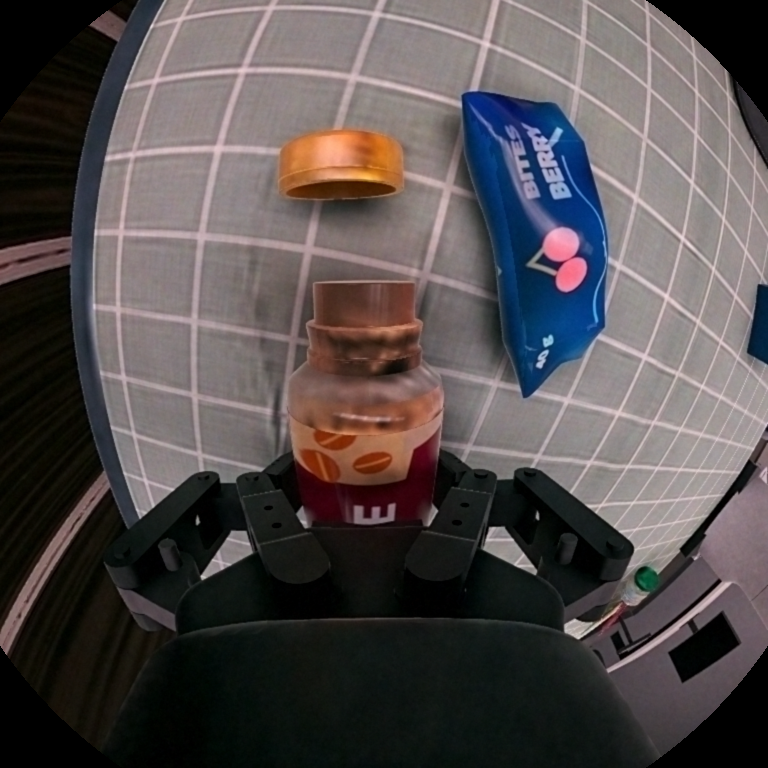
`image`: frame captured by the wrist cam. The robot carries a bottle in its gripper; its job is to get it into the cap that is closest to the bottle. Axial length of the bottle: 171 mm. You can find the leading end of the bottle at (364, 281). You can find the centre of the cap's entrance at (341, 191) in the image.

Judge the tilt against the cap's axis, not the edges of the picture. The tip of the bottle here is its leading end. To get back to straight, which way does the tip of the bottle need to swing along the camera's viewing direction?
Toward the camera

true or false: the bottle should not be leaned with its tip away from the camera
true

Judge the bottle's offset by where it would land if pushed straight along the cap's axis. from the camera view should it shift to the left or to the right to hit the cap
to the left

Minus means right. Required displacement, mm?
7 mm

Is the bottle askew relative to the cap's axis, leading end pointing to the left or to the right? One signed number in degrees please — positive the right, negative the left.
+1
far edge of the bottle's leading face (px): (362, 280)
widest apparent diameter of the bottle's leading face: 102 px
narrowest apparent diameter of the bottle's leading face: 3 px
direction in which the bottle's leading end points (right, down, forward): [0.01, -0.94, -0.33]

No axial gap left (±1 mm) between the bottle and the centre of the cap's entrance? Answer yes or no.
no
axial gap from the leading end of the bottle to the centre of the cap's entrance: 29 mm
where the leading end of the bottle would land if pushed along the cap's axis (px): (363, 191)
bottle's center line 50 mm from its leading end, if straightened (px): (367, 416)
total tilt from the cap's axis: 6 degrees
